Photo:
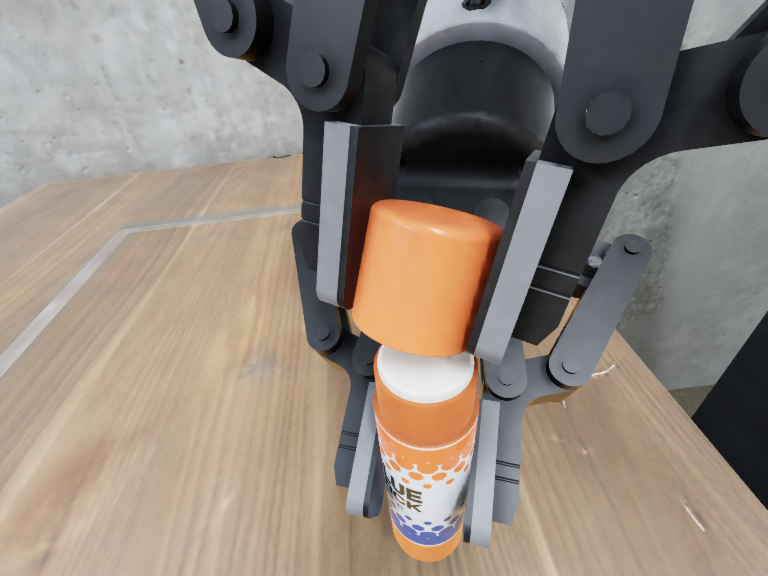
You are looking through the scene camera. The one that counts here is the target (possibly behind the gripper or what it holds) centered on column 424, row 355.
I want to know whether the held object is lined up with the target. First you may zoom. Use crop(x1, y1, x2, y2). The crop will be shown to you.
crop(320, 130, 600, 410)
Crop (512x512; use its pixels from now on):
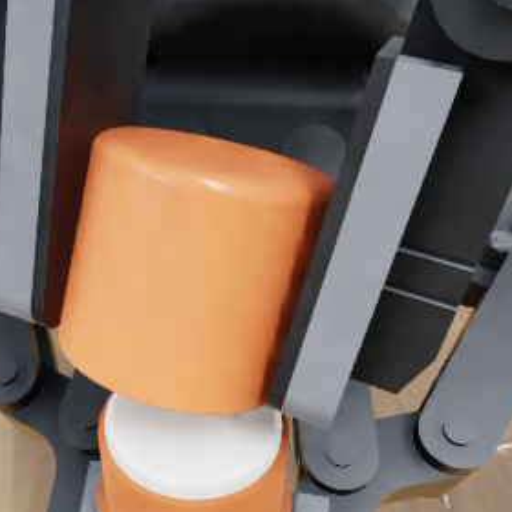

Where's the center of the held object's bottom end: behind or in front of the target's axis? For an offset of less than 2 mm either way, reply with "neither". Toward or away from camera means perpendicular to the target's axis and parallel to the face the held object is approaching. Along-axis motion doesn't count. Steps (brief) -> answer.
Lower end at (169, 352), target at (191, 411)
Gap along the axis ≈ 9.5 mm
Pushed straight on, it lands at (171, 406)
Its miss has a component of 5.6 px away from the viewer
Scale that way ≈ 5.79 px/mm
Offset = 5.6 / 5.79 = 1.0 mm
Answer: neither

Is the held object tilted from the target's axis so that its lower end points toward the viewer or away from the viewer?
toward

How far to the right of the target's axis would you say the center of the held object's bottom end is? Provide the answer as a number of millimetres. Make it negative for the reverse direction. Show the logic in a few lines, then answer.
Lower end at (169, 352), target at (191, 411)
Gap along the axis ≈ 9.5 mm
Pushed straight on, it lands at (171, 406)
Its miss has a component of 19.1 px to the left
Scale that way ≈ 7.75 px/mm
Offset = 19.1 / 7.75 = 2.5 mm
Answer: -2.5

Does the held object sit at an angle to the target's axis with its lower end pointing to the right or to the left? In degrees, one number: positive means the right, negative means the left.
-15

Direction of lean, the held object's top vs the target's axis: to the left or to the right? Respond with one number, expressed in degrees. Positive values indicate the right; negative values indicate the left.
15

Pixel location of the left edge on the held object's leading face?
(59, 330)

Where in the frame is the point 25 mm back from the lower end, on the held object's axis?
(218, 150)

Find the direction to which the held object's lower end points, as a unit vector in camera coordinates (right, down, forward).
[-0.19, 0.91, 0.36]

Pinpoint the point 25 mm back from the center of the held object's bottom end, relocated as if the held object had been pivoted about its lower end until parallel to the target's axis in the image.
(160, 169)

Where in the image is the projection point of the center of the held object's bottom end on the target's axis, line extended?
(189, 357)
